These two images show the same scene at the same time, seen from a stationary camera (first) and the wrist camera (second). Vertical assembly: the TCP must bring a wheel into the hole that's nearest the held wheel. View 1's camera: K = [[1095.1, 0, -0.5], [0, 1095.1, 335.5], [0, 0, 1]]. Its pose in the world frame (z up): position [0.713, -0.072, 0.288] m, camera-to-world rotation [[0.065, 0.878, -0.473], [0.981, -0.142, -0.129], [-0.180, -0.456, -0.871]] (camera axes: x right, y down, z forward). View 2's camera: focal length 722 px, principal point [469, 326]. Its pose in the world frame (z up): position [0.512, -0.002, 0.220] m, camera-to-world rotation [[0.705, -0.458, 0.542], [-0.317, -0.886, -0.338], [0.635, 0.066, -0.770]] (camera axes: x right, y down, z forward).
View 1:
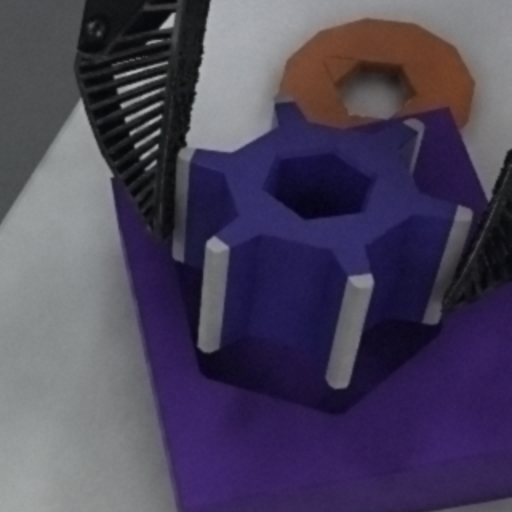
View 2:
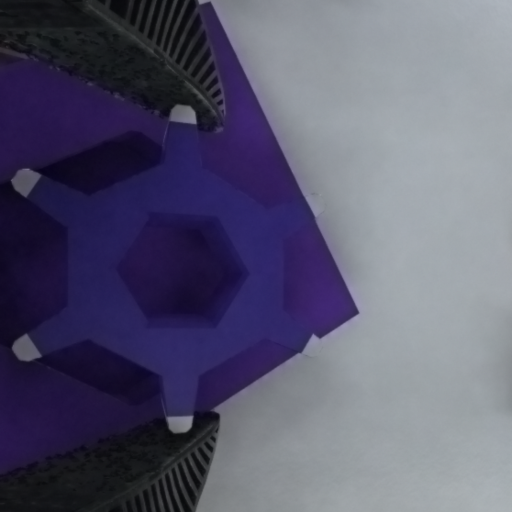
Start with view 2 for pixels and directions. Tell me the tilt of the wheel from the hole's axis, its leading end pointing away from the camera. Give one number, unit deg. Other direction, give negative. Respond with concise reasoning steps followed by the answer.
Leading end at [172, 271]
30 mm back along its center line: [179, 271]
If it were straight, that would be at [213, 272]
The difference has a component of 32.7 px toward the camera
At about 4.41 px/mm, that's 32.7 / 4.41 = 7.4 mm
Its rear end leans asin(7.4 / 30) = 14° that way, so its leading end points away from the camera
Final answer: 14
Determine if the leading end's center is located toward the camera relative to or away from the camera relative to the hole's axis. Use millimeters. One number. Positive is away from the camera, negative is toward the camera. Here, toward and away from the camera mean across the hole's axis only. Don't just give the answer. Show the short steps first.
View 2: leading end at [172, 271], hole at [135, 269]
View 1: leading end at [301, 285], hole at [303, 294]
Let g be the gap along the axis, d the offset away from view 2's camera, and s the offset downward in view 2
s ≈ 0.1 mm
In view 2 it looks 9.0 mm out along the axis: 0.25 g + 0.97 d = 9.0
In view 1 it looks 2.3 mm out along the axis: 0.49 g - 0.86 d + 0.13 s = 2.3
Solving: g = 14.4 mm, d = 5.6 mm
Final answer: 5.6
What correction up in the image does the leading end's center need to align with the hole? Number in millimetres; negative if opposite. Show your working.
Leading end at [172, 271], hole at [135, 269]
Gap along the axis ≈ 14.3 mm
Pushed straight in, it lands at [156, 270]
Its miss has a component of 0.4 px down in the image
Scale that way ≈ 3.62 px/mm
Offset = 0.4 / 3.62 = 0.1 mm
Final answer: 0.1
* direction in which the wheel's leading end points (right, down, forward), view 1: [0.08, 0.65, 0.75]
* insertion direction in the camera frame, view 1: [0.18, 0.46, 0.87]
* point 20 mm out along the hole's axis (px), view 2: [157, 270]
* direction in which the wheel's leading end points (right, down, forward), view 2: [-0.42, -0.07, 0.90]
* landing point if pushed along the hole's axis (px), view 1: [297, 310]
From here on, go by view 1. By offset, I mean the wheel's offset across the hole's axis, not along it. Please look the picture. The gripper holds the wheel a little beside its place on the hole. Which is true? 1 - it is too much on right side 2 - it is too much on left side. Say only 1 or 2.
2
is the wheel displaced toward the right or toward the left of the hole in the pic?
toward the left
